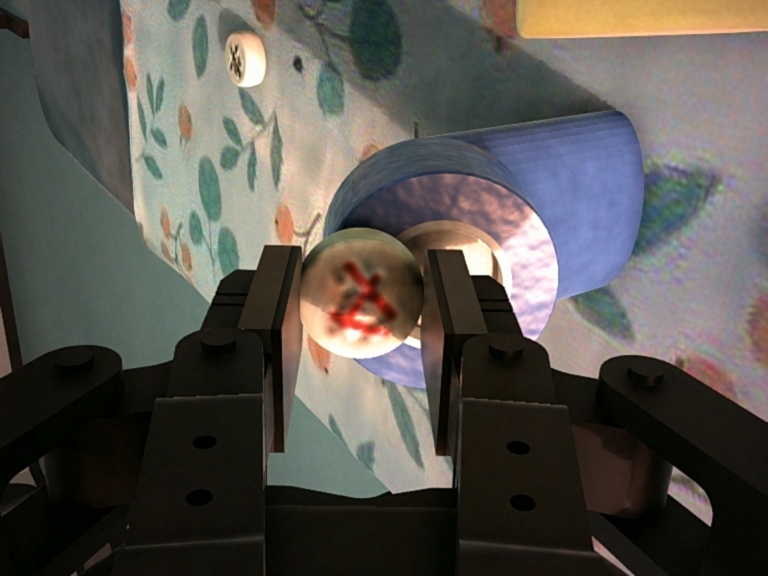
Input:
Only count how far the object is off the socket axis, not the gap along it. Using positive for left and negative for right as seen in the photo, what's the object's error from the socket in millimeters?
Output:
+16.2 mm
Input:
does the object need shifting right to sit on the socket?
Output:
yes
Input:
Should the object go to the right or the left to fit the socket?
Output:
It should go to the right.
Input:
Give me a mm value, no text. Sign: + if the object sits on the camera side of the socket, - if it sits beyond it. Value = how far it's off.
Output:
6.6
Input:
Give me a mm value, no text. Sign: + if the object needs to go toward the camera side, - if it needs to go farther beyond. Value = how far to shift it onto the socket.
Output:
-6.6
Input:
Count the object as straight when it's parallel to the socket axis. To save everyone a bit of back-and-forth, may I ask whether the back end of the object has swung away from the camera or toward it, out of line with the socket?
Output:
Toward
